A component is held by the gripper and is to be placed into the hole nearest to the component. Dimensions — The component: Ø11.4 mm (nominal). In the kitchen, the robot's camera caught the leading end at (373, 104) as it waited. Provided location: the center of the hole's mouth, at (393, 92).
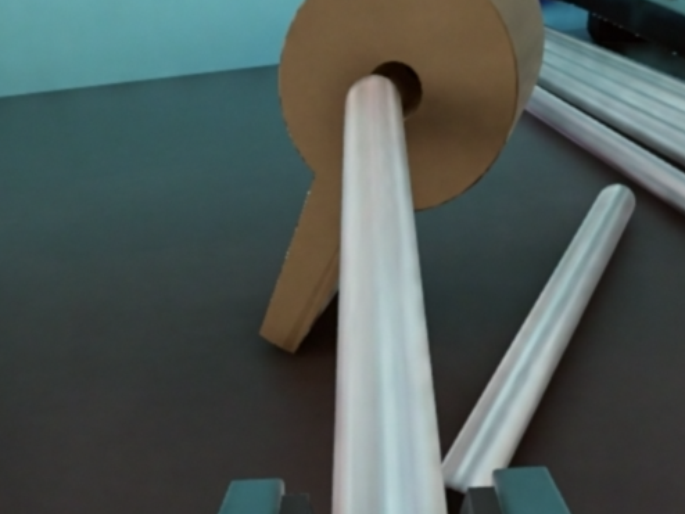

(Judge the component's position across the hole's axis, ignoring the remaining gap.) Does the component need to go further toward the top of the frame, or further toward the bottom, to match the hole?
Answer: Further toward the top
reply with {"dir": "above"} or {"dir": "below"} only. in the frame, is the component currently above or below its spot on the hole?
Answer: {"dir": "below"}
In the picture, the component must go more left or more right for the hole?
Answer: More right
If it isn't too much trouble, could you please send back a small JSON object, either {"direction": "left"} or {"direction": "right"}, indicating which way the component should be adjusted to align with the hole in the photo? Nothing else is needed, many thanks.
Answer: {"direction": "right"}
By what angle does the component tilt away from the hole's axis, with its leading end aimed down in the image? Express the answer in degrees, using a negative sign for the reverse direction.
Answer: -2
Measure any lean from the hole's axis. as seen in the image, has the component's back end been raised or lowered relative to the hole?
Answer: it's been lowered.
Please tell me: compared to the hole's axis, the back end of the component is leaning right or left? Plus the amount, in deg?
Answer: 15 degrees right
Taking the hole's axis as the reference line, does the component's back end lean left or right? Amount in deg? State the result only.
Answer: 15 degrees right
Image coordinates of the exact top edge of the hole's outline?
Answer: (395, 60)
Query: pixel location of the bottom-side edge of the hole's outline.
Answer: (392, 122)
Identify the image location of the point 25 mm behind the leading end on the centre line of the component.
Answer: (374, 144)
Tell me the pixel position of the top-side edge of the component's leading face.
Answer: (374, 74)
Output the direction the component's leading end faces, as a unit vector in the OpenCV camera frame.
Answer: [0.04, -0.63, 0.78]
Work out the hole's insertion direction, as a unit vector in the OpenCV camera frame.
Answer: [0.31, -0.57, 0.76]
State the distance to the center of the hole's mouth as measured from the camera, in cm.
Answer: 22.9 cm
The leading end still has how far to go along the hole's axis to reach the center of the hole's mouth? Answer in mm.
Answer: 7.2 mm
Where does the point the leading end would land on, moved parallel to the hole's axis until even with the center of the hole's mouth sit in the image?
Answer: (381, 95)
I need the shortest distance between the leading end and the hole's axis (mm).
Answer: 2.8
